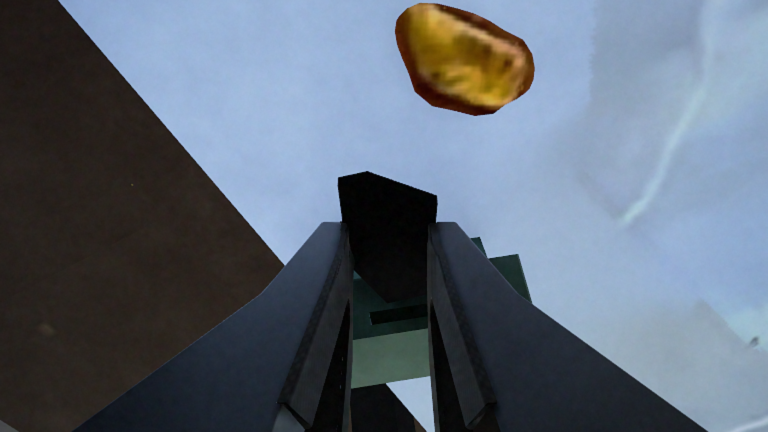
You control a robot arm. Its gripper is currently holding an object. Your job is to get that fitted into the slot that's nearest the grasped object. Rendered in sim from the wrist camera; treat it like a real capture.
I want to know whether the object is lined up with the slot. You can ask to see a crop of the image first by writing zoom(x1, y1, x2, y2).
zoom(310, 110, 540, 340)
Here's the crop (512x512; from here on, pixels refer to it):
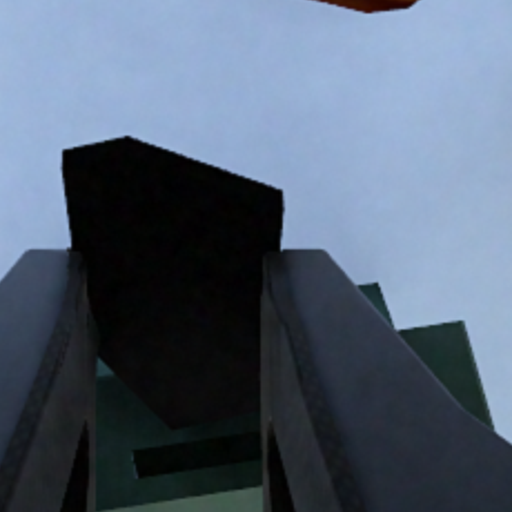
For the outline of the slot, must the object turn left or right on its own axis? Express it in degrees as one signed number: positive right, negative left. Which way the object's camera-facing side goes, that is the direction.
7
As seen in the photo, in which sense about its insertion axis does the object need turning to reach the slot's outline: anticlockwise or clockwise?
anticlockwise
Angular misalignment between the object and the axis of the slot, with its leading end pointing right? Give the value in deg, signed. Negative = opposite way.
4
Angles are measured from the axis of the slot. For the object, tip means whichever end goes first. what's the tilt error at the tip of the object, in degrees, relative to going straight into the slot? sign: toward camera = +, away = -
+8°
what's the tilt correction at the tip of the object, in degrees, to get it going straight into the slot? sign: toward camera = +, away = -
-8°
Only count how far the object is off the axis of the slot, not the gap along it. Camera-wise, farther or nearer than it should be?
Farther
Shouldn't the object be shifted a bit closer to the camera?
Yes
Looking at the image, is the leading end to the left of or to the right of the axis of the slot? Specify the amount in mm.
left, 1.9 mm
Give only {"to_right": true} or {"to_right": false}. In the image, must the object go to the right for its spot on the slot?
{"to_right": true}
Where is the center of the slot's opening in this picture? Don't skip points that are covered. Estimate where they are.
[224, 450]
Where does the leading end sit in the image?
[201, 420]
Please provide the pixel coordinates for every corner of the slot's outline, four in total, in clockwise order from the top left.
[131, 450], [313, 422], [318, 450], [135, 478]
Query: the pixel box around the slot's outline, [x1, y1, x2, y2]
[131, 422, 318, 478]
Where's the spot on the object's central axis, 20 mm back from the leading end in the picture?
[168, 289]
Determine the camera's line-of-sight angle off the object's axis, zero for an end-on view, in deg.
33°
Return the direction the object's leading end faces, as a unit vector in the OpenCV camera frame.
[0.15, 0.63, 0.76]
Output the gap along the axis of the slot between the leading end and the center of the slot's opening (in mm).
3.0 mm
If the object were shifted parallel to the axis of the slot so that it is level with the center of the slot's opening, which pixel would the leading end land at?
[202, 433]
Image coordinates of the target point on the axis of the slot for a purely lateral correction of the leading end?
[223, 437]
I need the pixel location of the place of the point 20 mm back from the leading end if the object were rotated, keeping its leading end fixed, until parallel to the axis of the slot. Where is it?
[188, 315]
